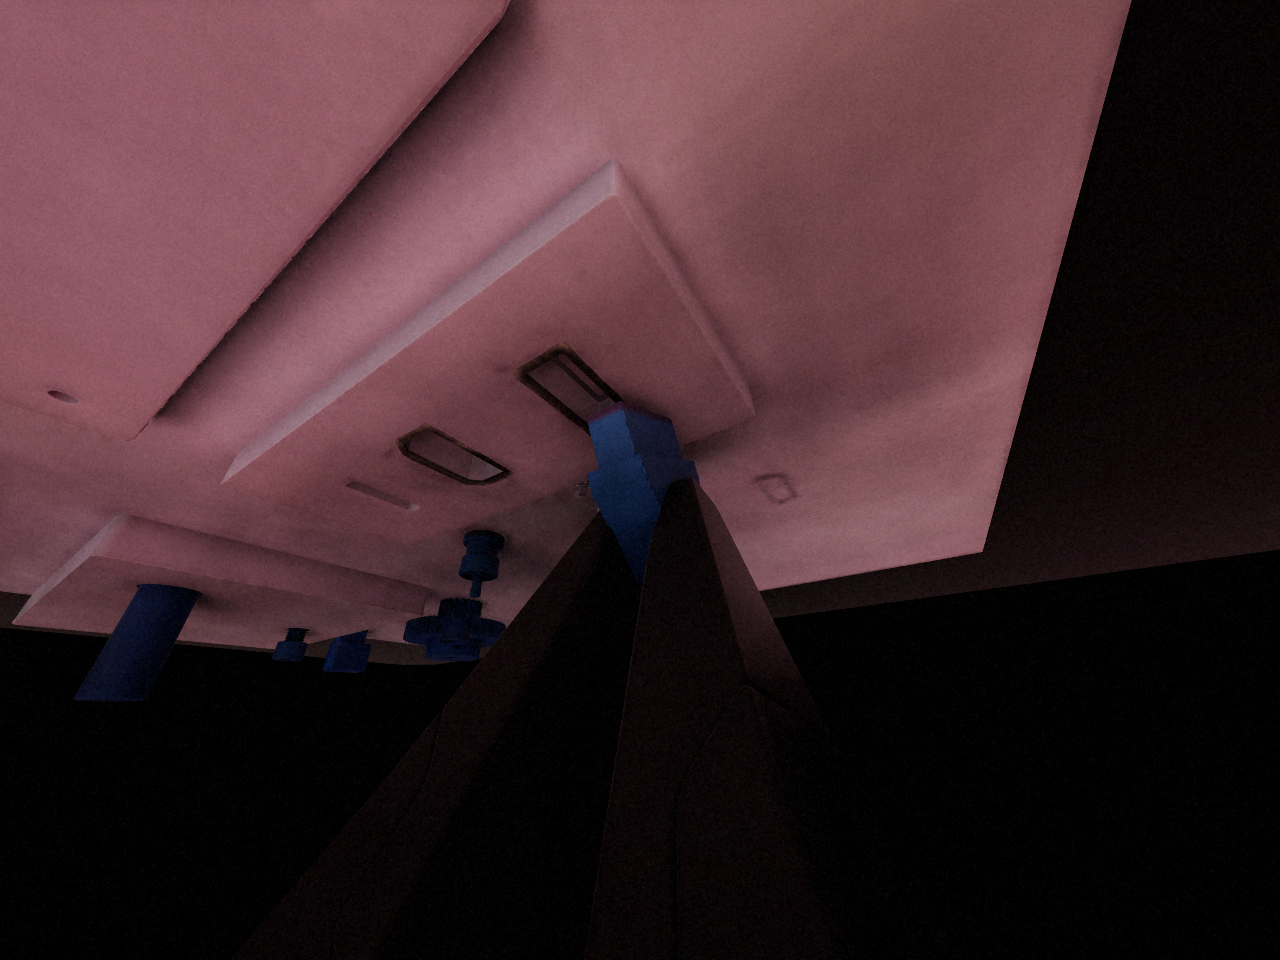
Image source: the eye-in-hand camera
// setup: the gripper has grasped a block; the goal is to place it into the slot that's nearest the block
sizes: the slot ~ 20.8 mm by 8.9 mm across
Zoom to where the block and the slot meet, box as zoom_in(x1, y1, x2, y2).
zoom_in(500, 210, 810, 520)
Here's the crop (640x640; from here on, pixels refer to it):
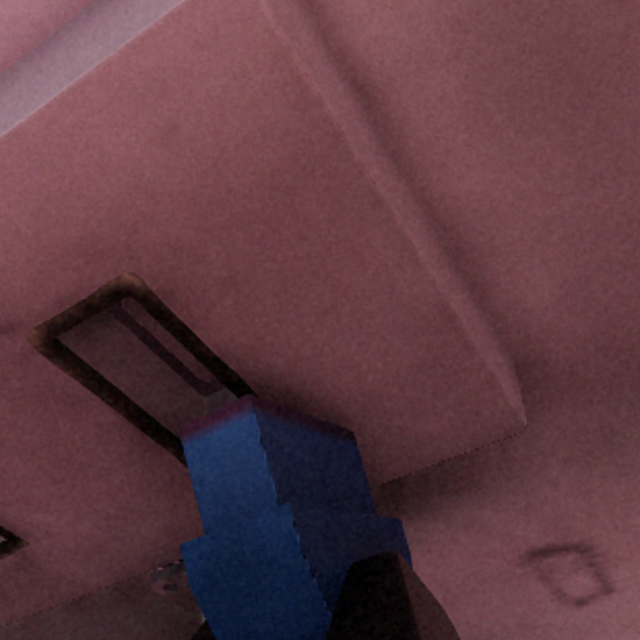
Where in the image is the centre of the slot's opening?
(170, 389)
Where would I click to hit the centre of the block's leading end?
(273, 429)
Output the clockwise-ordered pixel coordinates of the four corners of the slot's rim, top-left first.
(49, 340), (130, 293), (275, 432), (201, 463)
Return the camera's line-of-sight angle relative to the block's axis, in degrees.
73
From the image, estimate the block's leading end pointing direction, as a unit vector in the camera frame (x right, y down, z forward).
[-0.26, -0.95, 0.15]
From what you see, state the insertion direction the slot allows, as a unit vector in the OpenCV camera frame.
[-0.03, -0.86, 0.51]
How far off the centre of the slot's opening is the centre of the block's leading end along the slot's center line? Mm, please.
8 mm
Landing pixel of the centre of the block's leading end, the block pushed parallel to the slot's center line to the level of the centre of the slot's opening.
(271, 360)
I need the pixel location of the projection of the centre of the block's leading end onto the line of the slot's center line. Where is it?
(167, 457)
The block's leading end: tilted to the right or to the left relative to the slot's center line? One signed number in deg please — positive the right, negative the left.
-15
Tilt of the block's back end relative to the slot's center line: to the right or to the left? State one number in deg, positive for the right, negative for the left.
15
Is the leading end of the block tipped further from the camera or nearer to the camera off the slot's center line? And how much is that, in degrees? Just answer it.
20 degrees nearer
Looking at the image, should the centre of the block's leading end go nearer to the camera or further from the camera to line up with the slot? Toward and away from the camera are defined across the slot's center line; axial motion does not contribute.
Further
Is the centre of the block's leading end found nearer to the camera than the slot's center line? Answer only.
Yes
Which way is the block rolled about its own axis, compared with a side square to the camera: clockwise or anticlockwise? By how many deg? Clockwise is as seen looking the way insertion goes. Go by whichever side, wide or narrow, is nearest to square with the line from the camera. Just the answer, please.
26 degrees anticlockwise
